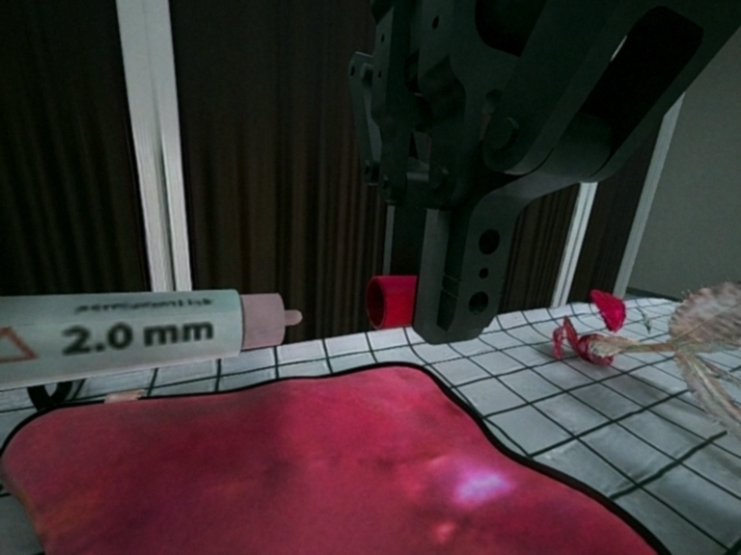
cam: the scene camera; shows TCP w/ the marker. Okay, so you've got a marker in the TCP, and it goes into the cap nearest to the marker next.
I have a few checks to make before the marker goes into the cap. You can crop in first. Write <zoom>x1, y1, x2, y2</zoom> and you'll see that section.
<zoom>40, 50, 480, 490</zoom>
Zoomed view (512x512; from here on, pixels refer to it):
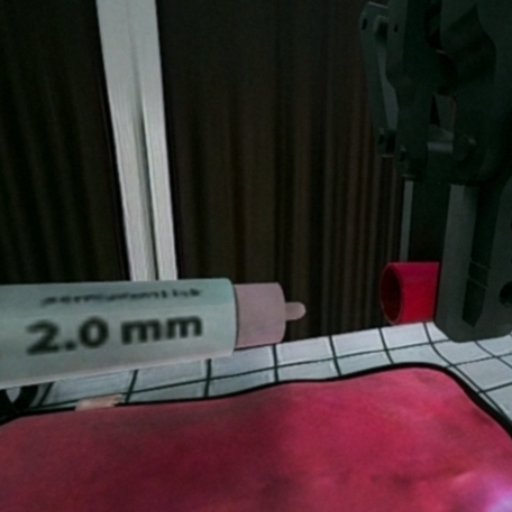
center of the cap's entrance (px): [390, 294]
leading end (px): [304, 309]
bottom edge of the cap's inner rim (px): [392, 321]
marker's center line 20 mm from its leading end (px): [202, 318]
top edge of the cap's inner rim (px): [388, 267]
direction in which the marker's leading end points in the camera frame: [0.84, -0.01, 0.54]
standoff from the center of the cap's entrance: 2.3 cm
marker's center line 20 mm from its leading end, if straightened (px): [203, 318]
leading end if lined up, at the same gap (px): [301, 301]

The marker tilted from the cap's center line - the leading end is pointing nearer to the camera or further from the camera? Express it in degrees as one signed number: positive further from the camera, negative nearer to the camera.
11.7

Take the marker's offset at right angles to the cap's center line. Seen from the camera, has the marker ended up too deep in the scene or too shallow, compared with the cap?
Too shallow

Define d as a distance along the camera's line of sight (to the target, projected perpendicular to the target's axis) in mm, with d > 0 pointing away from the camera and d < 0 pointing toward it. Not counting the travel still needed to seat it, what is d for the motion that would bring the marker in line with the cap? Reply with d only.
5
